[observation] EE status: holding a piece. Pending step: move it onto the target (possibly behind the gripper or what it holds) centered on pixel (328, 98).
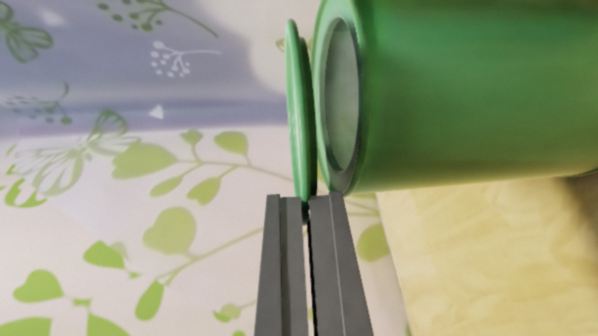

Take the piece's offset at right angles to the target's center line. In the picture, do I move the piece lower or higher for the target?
Move it higher in the picture.
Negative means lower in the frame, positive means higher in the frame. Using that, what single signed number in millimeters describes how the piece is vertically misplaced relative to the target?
-12.7 mm
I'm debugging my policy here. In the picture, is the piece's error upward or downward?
Downward
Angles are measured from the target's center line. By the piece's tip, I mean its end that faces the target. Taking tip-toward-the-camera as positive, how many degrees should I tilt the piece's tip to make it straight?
-5 degrees
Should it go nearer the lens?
No
